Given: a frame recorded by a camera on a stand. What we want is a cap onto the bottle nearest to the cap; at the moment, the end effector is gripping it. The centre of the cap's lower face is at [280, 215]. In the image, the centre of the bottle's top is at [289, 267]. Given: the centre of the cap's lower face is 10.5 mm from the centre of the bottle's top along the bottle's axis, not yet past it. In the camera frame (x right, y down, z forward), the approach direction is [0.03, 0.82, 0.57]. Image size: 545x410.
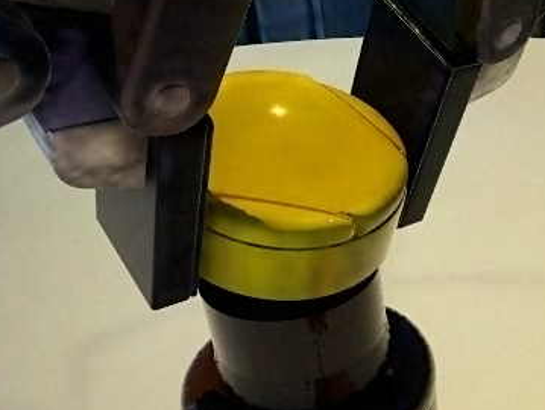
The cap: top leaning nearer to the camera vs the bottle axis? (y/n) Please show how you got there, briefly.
If it were straight, the cap would be seen about 62° from end-on
It's seen about 48° from end-on
Its top leans 62 - 48 = 14° nearer to the camera, so its lower end points further from the camera
Answer: yes

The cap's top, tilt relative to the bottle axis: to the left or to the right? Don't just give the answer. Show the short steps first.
Lower end at [280, 215]
10 mm back along its center line: [284, 170]
If it were straight, that would be at [271, 162]
The difference has a component of 12.0 px to the right
At about 6.2 px/mm, that's 12.0 / 6.2 = 1.9 mm
Its top leans asin(1.9 / 10) = 11° that way, so its lower end points to the left
Answer: right

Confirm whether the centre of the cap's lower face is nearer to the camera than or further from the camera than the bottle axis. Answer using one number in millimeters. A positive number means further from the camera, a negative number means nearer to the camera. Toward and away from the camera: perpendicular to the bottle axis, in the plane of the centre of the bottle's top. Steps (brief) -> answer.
Lower end at [280, 215], bottle at [289, 267]
Gap along the axis ≈ 10.5 mm
Pushed straight on, it lands at [290, 266]
Its miss has a component of 1.2 px further from the camera
Scale that way ≈ 2.95 px/mm
Offset = 1.2 / 2.95 = 0.4 mm
Answer: 0.4

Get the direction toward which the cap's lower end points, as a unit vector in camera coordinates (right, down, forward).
[-0.23, 0.68, 0.70]

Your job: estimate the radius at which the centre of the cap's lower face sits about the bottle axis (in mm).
0.4 mm

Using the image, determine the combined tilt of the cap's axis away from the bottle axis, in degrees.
19 degrees
